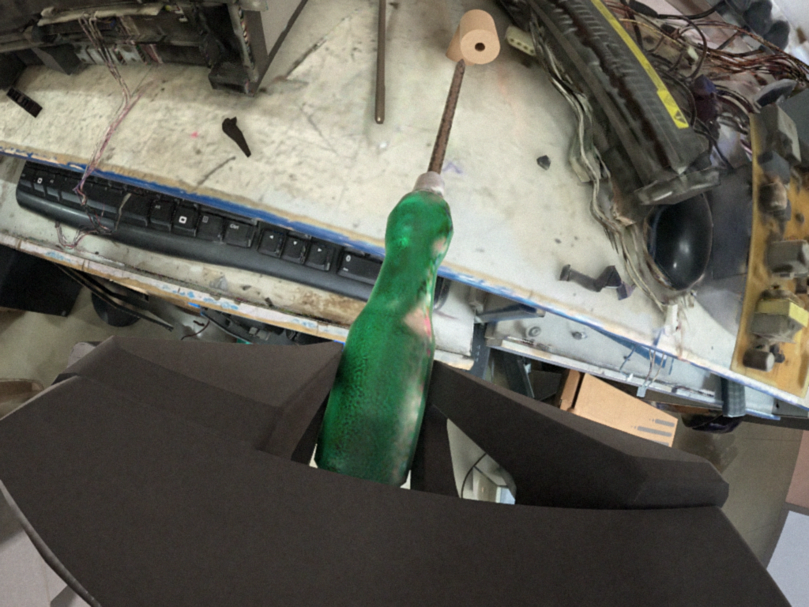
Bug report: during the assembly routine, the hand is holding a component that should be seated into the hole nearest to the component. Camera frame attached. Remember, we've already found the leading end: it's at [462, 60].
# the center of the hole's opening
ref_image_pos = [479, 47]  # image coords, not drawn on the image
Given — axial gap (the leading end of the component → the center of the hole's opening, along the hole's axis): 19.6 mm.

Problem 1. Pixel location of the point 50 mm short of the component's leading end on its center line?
[449, 112]
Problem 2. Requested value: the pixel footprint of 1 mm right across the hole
1.8
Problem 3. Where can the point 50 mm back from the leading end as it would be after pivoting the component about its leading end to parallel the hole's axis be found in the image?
[461, 105]
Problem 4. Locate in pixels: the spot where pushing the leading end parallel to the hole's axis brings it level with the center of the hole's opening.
[462, 47]
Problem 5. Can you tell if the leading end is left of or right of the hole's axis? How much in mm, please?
Left, 9.7 mm
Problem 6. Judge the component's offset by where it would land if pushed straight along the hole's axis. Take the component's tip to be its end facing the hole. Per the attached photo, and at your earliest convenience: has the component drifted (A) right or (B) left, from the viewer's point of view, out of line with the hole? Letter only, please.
B
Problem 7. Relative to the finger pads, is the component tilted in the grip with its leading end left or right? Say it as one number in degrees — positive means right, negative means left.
0
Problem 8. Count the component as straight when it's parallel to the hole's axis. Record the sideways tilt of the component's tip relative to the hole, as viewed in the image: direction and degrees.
Right, 6°
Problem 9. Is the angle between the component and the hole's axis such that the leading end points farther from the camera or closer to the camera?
Closer
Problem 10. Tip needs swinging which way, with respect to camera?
Away from the camera.
